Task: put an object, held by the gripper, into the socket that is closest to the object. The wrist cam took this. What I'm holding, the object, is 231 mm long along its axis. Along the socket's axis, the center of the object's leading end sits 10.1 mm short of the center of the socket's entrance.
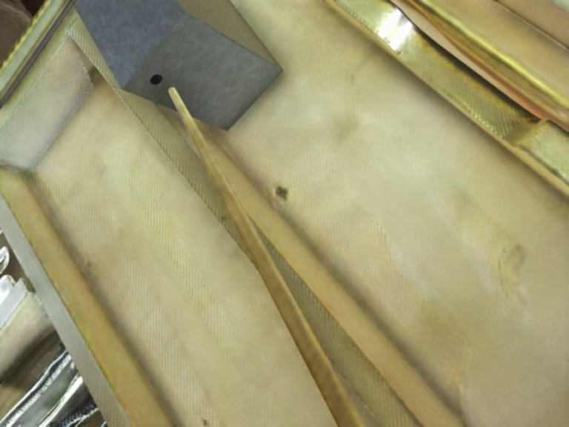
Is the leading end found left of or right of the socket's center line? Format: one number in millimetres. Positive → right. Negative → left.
3.1
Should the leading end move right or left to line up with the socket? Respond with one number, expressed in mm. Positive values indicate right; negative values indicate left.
-3.1
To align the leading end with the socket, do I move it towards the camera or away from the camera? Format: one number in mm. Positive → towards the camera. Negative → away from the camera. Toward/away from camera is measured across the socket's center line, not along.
-1.4
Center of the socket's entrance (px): (156, 79)
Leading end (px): (171, 89)
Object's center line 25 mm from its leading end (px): (195, 134)
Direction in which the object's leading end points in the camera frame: [-0.45, -0.77, 0.45]
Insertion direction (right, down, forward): [-0.49, -0.74, 0.45]
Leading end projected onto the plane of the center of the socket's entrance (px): (161, 73)
